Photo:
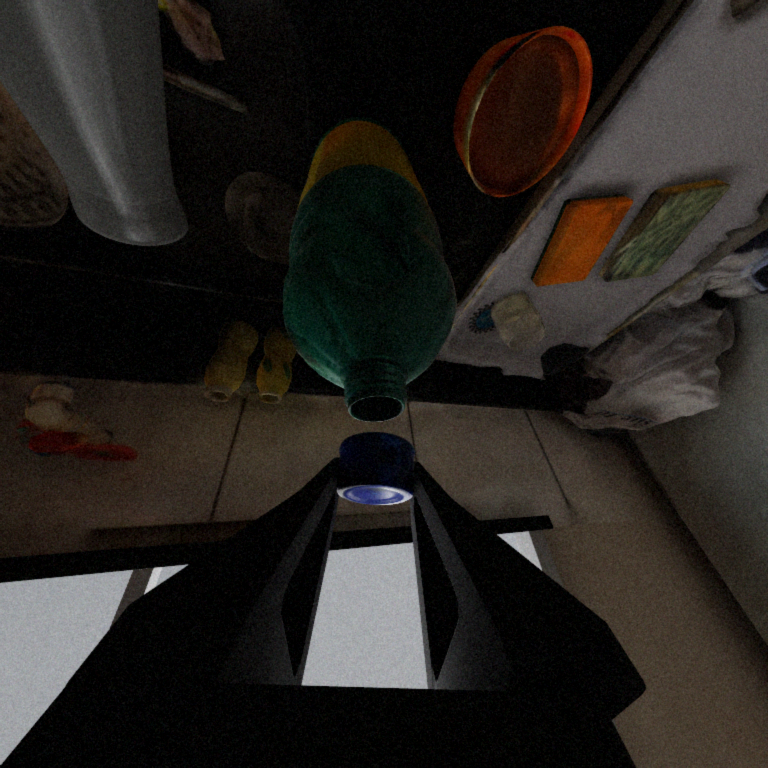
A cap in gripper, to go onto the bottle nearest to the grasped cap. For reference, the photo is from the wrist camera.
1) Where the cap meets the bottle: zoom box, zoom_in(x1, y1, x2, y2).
zoom_in(300, 380, 450, 530)
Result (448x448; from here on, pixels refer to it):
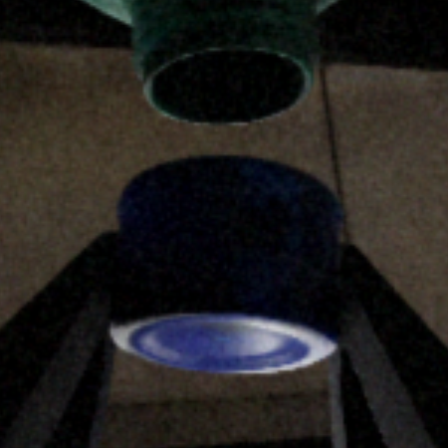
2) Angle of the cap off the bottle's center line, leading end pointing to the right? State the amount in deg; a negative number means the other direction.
6
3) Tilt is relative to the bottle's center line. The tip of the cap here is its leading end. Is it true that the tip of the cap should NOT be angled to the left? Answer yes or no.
no
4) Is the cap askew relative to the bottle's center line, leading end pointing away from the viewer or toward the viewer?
Away
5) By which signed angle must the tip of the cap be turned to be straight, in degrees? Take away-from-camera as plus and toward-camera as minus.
-5°
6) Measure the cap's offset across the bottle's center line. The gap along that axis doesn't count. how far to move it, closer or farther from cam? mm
closer, 9 mm
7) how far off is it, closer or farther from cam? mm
farther, 9 mm
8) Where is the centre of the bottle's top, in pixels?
(229, 89)
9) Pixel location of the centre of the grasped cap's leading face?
(230, 207)
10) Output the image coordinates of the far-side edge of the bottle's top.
(231, 126)
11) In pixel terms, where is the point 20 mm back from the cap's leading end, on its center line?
(223, 344)
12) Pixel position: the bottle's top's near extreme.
(226, 44)
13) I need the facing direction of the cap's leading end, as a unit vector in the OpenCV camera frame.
[0.03, -0.77, 0.64]
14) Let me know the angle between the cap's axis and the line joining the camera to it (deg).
66 degrees
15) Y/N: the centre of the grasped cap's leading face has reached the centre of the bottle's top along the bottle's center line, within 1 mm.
No
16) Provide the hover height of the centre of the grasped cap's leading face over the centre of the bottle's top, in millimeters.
16 mm
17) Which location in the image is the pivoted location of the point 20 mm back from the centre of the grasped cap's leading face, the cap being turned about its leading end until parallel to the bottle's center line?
(239, 347)
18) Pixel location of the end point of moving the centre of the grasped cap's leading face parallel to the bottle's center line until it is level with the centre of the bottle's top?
(225, 113)
